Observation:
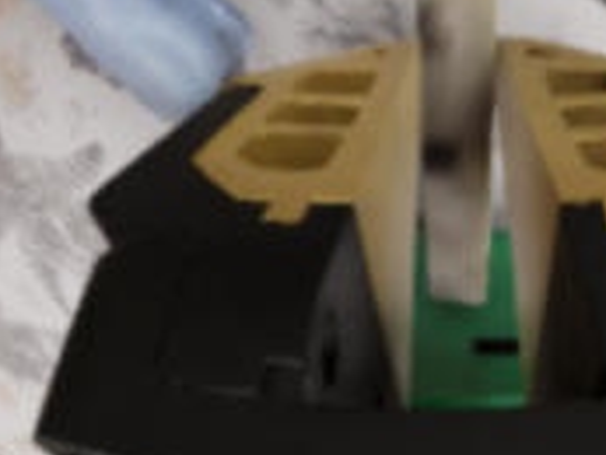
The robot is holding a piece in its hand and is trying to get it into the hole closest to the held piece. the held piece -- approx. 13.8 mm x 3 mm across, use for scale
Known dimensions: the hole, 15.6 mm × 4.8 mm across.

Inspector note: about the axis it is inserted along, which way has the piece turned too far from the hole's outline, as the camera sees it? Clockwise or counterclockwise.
clockwise
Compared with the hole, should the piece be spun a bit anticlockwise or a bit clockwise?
anticlockwise
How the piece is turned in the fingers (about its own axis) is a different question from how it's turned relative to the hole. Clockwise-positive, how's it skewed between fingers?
+10.0°
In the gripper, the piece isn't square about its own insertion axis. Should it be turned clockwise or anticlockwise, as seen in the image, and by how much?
anticlockwise, 10.0°
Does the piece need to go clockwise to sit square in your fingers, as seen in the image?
No
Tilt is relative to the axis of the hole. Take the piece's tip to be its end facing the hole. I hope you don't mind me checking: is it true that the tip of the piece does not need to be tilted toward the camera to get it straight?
No
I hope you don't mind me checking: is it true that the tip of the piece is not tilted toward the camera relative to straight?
Yes
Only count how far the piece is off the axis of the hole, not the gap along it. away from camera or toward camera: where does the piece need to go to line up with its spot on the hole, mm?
toward camera, 9.1 mm
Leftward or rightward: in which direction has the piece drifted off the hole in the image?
Leftward
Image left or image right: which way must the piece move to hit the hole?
Image right
